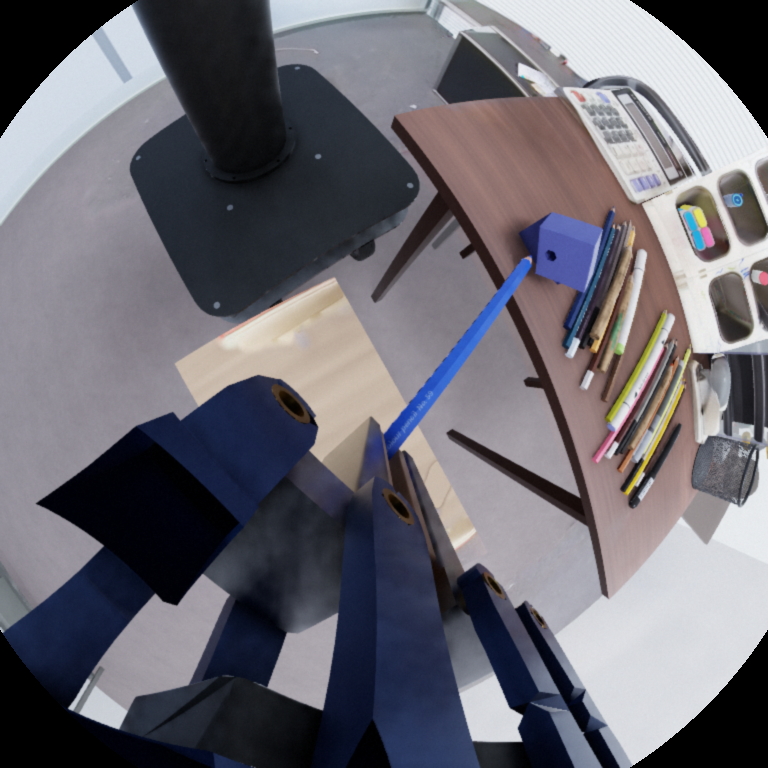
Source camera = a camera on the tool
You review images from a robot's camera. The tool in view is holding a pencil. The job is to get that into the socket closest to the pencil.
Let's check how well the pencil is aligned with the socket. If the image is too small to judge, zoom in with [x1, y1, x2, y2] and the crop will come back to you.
[490, 190, 590, 290]
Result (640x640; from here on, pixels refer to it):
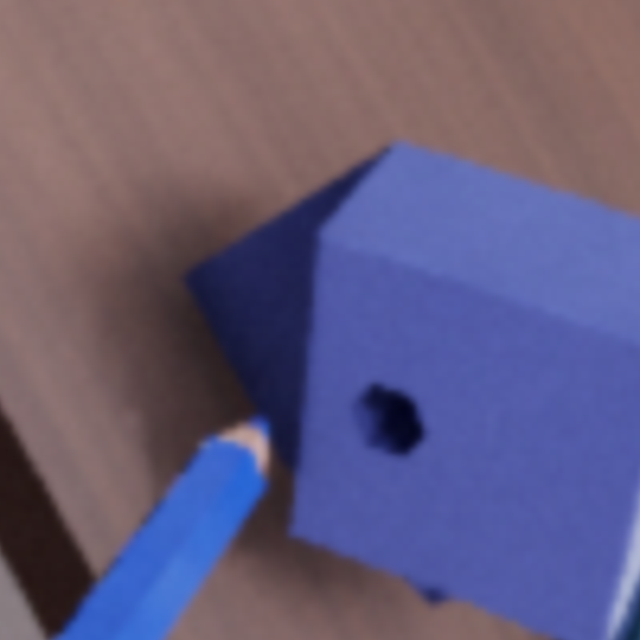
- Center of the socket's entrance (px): (387, 420)
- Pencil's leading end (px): (262, 424)
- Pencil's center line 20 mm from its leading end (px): (201, 510)
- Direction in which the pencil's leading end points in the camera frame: [0.60, -0.66, 0.45]
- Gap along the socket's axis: 18.3 mm
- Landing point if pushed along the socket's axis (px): (326, 342)
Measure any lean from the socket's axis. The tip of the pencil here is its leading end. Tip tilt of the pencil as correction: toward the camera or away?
As correction, the tip should be tilted 8° toward the camera.
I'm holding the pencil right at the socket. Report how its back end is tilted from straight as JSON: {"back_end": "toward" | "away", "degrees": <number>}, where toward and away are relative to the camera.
{"back_end": "toward", "degrees": 8}
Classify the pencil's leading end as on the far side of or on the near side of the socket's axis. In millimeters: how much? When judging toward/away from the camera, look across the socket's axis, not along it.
3.0 mm to the near side
